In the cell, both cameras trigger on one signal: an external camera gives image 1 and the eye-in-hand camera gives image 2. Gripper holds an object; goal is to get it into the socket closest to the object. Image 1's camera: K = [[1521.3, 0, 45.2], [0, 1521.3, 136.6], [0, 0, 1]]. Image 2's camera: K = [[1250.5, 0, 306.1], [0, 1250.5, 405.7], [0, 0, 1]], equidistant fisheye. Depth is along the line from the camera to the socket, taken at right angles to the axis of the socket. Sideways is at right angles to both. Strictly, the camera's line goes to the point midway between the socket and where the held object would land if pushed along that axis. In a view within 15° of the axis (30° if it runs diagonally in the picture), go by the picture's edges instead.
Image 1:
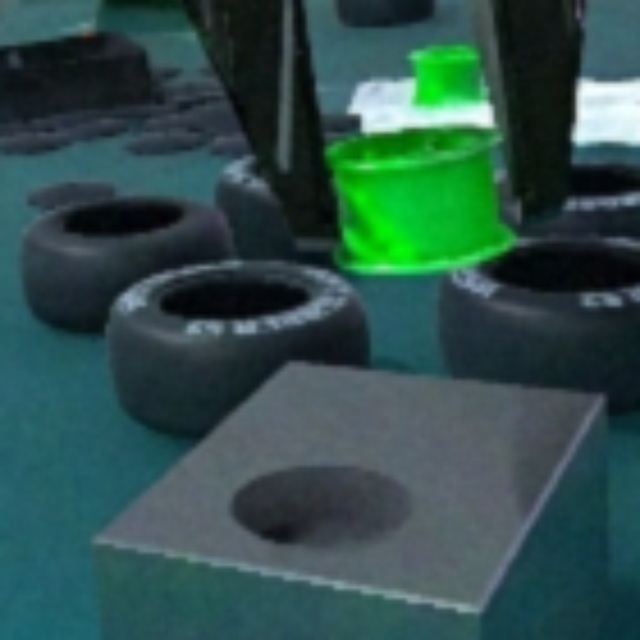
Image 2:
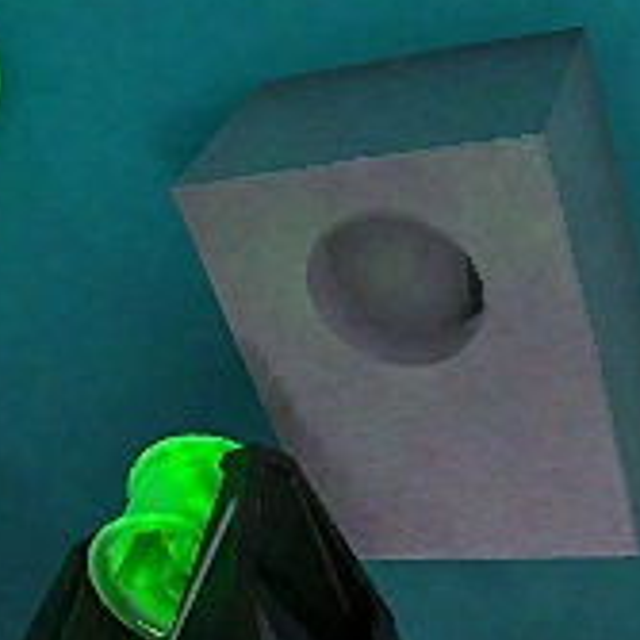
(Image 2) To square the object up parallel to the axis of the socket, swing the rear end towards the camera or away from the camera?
Away

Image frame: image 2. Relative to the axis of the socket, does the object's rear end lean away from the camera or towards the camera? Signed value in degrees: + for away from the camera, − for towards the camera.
-3

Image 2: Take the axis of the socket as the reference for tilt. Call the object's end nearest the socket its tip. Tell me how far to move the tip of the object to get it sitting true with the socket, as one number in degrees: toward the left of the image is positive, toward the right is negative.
-4°

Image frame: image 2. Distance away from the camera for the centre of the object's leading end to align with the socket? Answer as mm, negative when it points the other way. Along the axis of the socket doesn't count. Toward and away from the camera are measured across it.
-12.1

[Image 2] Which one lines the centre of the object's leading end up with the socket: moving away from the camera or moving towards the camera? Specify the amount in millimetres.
12.1 mm towards
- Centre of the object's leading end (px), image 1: (422, 249)
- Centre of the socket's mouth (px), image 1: (321, 503)
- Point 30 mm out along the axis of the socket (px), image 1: (305, 263)
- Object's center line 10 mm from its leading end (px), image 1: (411, 164)
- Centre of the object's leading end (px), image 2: (220, 507)
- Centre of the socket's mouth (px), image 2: (394, 291)
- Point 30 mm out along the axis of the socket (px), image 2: (309, 459)
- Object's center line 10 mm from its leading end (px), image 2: (190, 575)
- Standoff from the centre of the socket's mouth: 30.9 mm
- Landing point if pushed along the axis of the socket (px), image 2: (315, 337)
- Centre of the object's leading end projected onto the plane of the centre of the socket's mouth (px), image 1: (435, 499)

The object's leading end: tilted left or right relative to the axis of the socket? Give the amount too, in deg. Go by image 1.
4 degrees right
